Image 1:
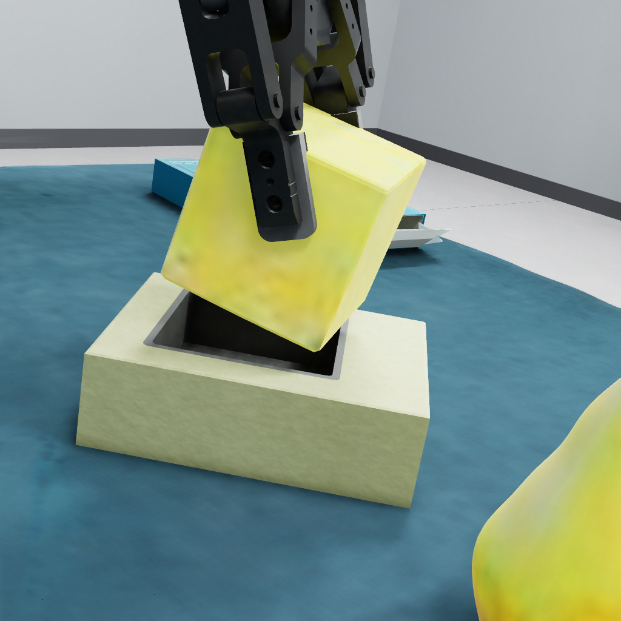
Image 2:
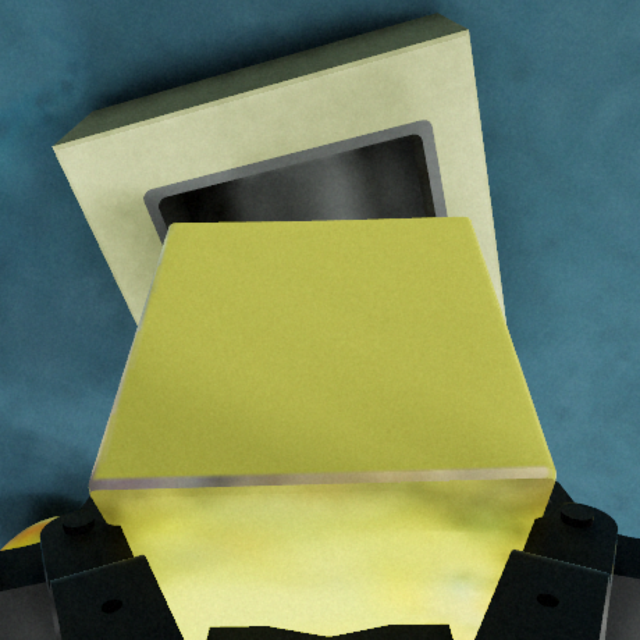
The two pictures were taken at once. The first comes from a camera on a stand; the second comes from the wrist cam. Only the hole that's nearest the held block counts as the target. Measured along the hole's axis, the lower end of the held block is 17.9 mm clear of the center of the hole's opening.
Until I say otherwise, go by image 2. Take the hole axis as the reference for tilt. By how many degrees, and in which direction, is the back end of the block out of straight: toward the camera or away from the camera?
12°, away from the camera
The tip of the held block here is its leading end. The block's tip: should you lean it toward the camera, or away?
away
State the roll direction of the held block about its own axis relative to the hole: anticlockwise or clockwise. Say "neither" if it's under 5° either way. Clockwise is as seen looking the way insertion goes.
Clockwise
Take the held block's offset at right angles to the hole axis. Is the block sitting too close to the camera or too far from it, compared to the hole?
Too far
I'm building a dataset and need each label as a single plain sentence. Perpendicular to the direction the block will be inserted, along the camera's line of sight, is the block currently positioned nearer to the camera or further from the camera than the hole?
It is positioned further from the camera.
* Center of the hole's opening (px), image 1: [254, 329]
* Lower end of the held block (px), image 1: [267, 291]
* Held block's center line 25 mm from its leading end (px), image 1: [287, 238]
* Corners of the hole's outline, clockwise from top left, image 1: [189, 288], [343, 317], [331, 377], [151, 343]
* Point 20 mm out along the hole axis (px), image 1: [261, 284]
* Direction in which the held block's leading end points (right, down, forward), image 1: [-0.34, 0.85, 0.39]
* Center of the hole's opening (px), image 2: [319, 281]
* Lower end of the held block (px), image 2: [321, 323]
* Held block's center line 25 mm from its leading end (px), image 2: [323, 394]
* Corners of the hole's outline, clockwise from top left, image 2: [155, 200], [420, 129], [459, 352], [238, 402]
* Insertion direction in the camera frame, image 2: [-0.02, -0.50, 0.86]
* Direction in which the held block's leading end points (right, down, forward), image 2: [0.00, -0.67, 0.74]
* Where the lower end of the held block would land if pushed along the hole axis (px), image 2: [319, 290]
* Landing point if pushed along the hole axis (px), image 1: [261, 331]
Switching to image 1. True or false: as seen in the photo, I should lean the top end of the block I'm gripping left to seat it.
True
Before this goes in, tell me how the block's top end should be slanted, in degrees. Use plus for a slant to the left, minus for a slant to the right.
+11°
